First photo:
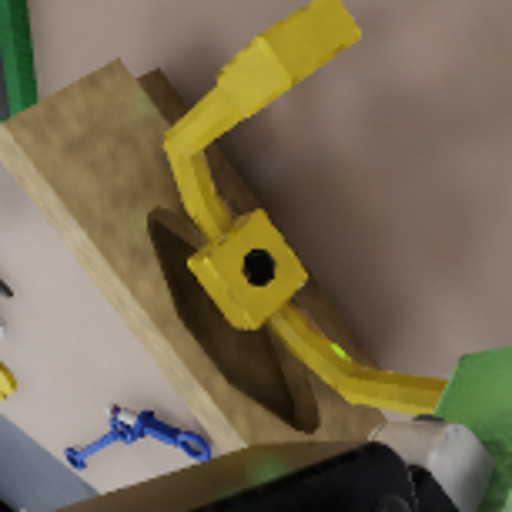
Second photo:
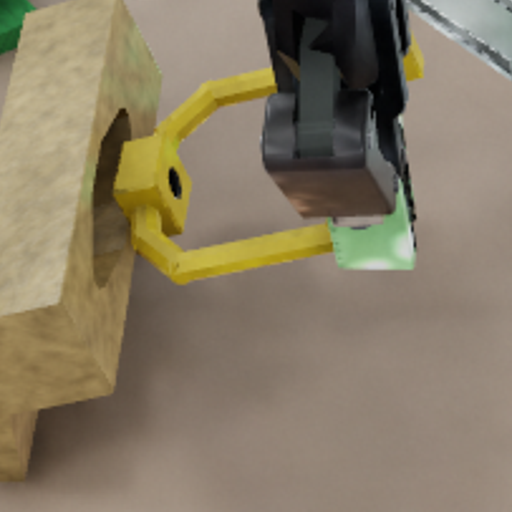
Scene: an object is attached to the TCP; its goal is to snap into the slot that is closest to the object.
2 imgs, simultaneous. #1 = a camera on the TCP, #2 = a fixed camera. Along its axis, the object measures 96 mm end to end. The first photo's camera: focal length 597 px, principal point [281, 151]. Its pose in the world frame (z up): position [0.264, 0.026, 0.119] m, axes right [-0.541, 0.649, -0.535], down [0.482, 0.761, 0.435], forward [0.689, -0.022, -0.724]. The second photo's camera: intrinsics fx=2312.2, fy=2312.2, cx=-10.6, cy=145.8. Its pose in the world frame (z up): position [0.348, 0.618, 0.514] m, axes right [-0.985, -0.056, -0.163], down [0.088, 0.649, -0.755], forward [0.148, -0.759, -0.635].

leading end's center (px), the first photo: [237, 271]
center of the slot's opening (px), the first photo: [235, 321]
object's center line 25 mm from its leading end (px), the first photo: [272, 265]
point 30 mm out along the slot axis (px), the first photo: [277, 318]
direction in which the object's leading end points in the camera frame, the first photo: [-0.45, 0.24, 0.86]
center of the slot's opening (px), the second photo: [112, 195]
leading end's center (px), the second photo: [130, 192]
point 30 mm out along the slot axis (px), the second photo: [197, 174]
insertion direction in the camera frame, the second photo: [-0.89, 0.23, 0.39]
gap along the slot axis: 1 mm
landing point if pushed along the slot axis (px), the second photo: [128, 193]
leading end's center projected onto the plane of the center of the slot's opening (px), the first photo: [236, 271]

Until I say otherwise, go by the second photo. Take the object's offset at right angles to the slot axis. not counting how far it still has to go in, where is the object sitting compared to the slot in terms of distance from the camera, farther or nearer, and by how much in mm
farther, 15 mm

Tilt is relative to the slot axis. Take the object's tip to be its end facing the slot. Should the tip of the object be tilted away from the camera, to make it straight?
No

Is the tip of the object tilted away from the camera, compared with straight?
Yes
